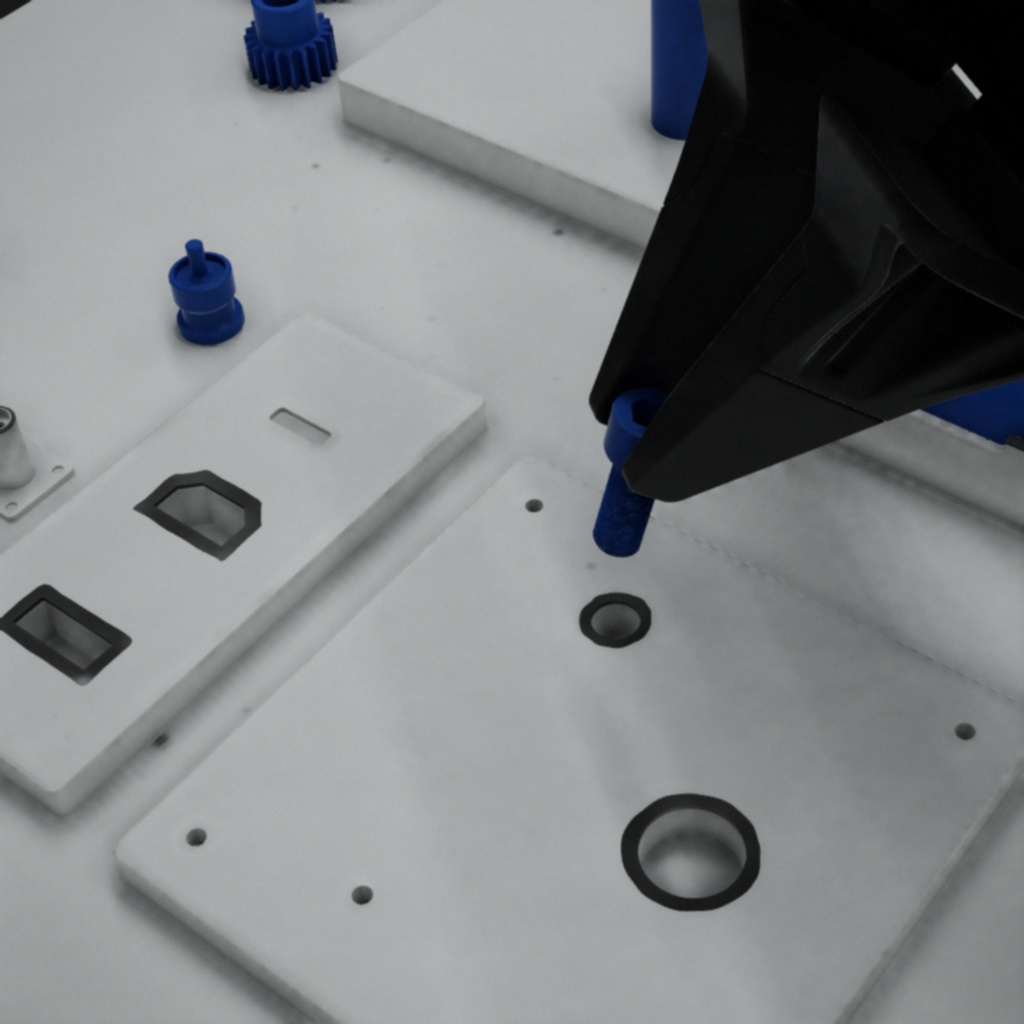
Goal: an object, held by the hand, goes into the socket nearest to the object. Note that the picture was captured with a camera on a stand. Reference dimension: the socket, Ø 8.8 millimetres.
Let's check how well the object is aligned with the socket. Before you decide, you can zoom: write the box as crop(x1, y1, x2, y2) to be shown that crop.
crop(500, 480, 730, 710)
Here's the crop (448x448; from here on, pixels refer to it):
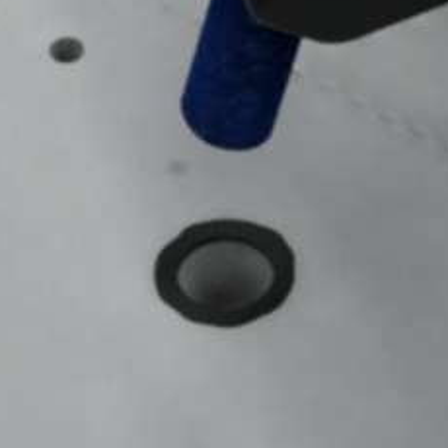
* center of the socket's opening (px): [225, 272]
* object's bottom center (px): [226, 116]
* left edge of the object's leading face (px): [178, 110]
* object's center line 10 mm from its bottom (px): [249, 34]
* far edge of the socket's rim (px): [224, 234]
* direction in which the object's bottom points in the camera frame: [-0.16, 0.70, 0.69]
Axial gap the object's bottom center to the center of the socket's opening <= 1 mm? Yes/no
no
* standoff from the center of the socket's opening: 24 mm
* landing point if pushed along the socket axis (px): [231, 293]
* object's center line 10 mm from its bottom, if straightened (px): [223, 36]
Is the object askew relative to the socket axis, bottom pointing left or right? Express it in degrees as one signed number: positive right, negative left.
-12
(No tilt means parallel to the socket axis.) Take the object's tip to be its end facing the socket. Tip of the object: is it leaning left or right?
Left.
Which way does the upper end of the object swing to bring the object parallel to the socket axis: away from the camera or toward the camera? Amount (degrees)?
2° toward
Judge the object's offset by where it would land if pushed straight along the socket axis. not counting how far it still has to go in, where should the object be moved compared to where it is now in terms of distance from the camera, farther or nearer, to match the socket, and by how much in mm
farther, 3 mm
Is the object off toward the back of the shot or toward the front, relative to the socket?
Toward the front
